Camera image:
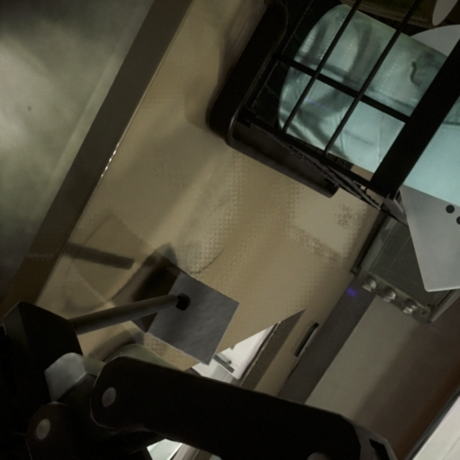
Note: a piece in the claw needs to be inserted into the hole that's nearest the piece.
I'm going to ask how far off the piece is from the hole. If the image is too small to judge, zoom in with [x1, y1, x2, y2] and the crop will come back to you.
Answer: [100, 250, 200, 350]
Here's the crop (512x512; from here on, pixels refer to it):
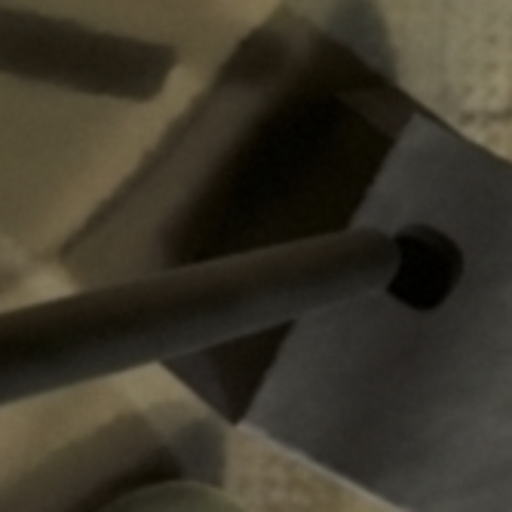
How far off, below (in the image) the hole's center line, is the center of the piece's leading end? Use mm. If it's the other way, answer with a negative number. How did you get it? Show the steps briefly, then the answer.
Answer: Leading end at [372, 258], hole at [421, 266]
Gap along the axis ≈ 9.4 mm
Pushed straight in, it lands at [367, 265]
Its miss has a component of 0.3 px up in the image
Scale that way ≈ 7.8 px/mm
Offset = 0.3 / 7.8 = 0.0 mm
Final answer: 0.0
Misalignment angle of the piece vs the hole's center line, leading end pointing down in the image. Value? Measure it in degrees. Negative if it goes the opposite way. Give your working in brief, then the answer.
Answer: Leading end at [372, 258]
50 mm back along its center line: [243, 293]
If it were straight, that would be at [406, 215]
The difference has a component of 77.8 px down in the image
At about 9.61 px/mm, that's 77.8 / 9.61 = 8.1 mm
Its rear end leans asin(8.1 / 50) = 9° that way, so its leading end points up in the image
Final answer: -9
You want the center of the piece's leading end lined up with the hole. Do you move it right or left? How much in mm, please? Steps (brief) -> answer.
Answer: Leading end at [372, 258], hole at [421, 266]
Gap along the axis ≈ 9.4 mm
Pushed straight in, it lands at [367, 265]
Its miss has a component of 53.6 px left
Scale that way ≈ 7.77 px/mm
Offset = 53.6 / 7.77 = 6.9 mm
Final answer: 6.9 mm right
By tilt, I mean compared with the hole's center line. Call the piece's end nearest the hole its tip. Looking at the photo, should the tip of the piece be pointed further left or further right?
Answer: It should be pointed further left.
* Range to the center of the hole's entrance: 31.4 cm
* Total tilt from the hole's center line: 22°
